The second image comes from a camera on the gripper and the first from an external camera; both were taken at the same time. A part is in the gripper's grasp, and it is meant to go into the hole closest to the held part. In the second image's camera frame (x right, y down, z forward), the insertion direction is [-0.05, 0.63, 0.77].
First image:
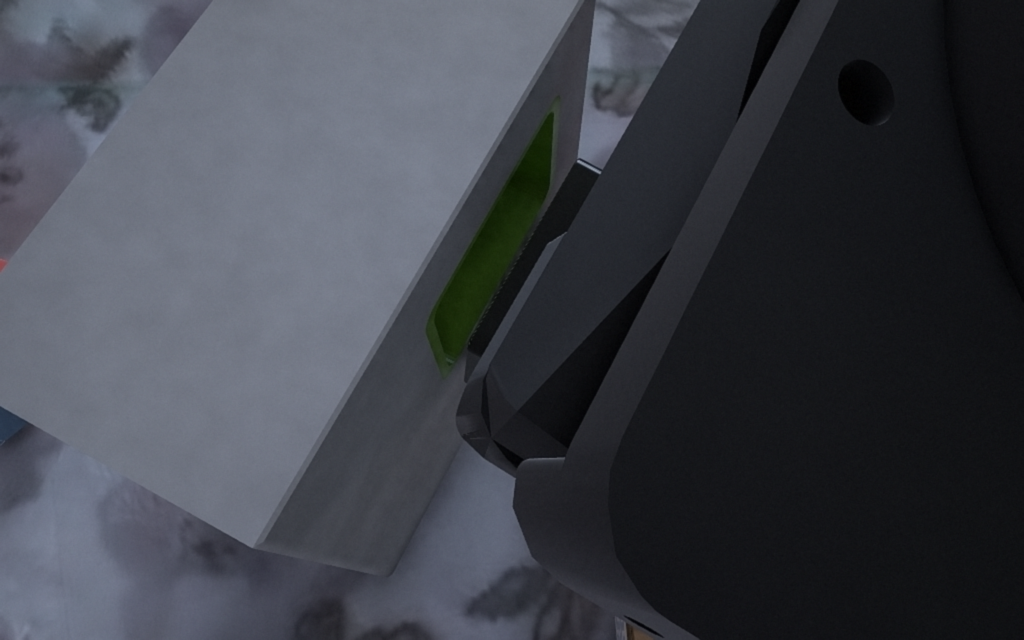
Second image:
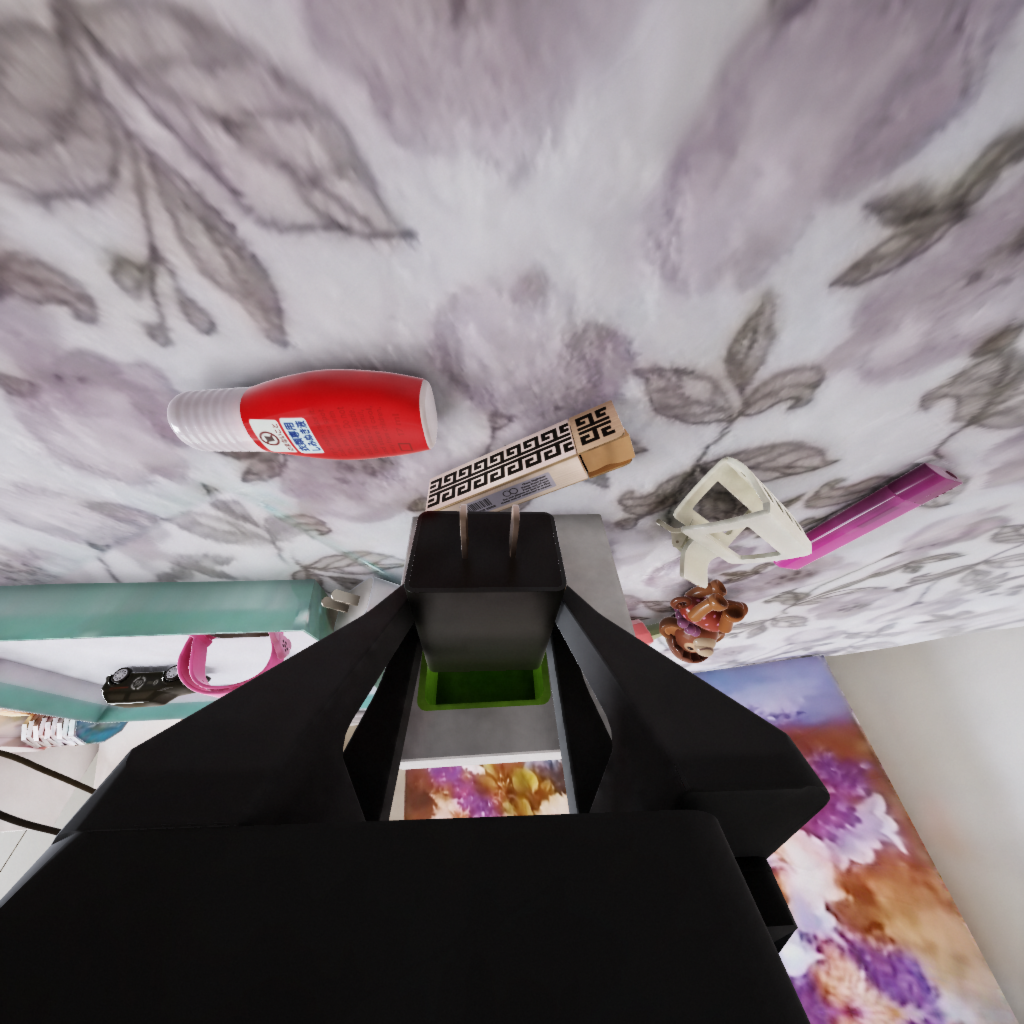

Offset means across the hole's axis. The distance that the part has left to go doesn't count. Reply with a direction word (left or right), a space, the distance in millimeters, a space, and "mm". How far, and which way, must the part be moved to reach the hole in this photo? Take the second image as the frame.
left 0.8 mm
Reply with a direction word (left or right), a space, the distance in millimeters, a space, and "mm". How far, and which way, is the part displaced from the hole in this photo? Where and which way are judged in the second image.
right 0.8 mm
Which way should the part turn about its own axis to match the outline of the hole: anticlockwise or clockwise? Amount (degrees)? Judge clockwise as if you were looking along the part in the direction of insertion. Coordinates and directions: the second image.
Anticlockwise, 1°
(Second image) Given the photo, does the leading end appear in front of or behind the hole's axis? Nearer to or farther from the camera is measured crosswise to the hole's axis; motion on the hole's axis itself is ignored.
Behind
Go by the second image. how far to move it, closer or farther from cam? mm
closer, 7.8 mm
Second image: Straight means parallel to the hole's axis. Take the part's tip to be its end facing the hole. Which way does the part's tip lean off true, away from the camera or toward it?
Toward
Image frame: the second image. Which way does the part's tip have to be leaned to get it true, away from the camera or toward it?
Away
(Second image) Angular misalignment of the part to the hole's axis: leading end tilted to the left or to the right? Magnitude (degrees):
Left, 2°
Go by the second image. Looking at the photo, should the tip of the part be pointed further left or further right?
It should be pointed further right.
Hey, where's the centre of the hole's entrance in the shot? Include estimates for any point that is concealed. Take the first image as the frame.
(499, 244)
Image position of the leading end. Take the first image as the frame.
(517, 272)
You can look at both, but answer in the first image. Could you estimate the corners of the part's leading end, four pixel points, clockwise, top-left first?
(580, 150), (557, 218), (461, 384), (465, 344)
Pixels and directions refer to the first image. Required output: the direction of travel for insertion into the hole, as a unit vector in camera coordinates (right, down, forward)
[-0.89, -0.42, 0.17]
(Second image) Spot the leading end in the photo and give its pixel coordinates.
(485, 633)
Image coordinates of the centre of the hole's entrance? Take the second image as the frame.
(484, 657)
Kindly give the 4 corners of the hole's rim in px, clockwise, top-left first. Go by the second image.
(432, 621), (536, 617), (544, 699), (423, 705)
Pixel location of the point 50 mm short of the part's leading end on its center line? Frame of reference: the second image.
(487, 550)
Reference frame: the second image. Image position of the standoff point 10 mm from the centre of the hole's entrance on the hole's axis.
(484, 649)
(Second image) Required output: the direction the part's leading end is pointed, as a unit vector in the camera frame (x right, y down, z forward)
[-0.06, 0.71, 0.70]
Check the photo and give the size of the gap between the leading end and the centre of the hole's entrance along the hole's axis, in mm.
3.8 mm
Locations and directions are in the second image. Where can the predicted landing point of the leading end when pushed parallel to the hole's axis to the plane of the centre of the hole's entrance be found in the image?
(485, 636)
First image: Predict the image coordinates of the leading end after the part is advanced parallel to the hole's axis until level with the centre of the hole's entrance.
(499, 264)
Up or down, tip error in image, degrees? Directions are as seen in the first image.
Up 3°
